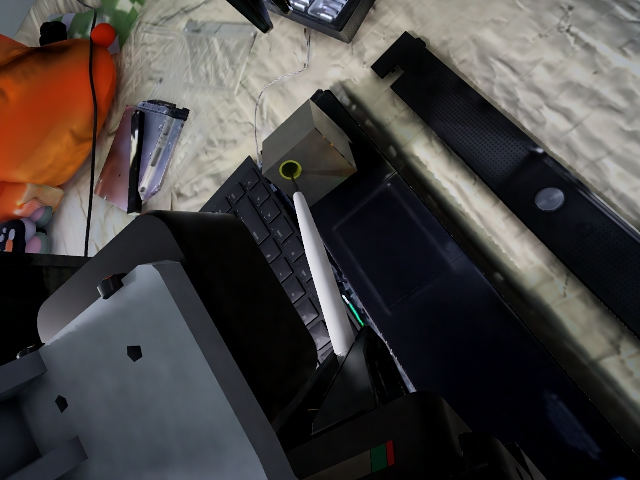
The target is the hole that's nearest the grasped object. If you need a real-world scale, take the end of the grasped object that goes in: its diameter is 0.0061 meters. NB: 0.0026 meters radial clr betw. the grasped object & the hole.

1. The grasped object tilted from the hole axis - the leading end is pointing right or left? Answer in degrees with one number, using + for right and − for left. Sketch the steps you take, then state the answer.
Leading end at (291, 173)
50 mm back along its center line: (309, 233)
If it were straight, that would be at (295, 226)
The difference has a component of 13.6 px right
At about 1.87 px/mm, that's 13.6 / 1.87 = 7.3 mm
Its tail end leans asin(7.3 / 50) = 8° that way, so its leading end points left
Final answer: -8

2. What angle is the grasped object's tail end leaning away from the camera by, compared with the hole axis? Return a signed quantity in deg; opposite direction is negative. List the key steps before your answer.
If it were straight, the grasped object would be seen about 33° from end-on
It's seen about 42° from end-on
Its tail end leans 42 - 33 = 9° away from the camera, so its leading end points towards the camera
Final answer: 9

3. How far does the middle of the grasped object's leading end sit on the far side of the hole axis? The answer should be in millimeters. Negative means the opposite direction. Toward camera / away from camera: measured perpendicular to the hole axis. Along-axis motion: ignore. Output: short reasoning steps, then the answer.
Leading end at (291, 173), hole at (290, 170)
Gap along the axis ≈ 1.6 mm
Pushed straight in, it lands at (291, 172)
Its miss has a component of 2.3 px away from the camera
Scale that way ≈ 1.37 px/mm
Offset = 2.3 / 1.37 = 1.7 mm
Final answer: 1.7
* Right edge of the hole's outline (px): (299, 169)
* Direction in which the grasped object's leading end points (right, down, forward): [-0.25, -0.76, 0.59]
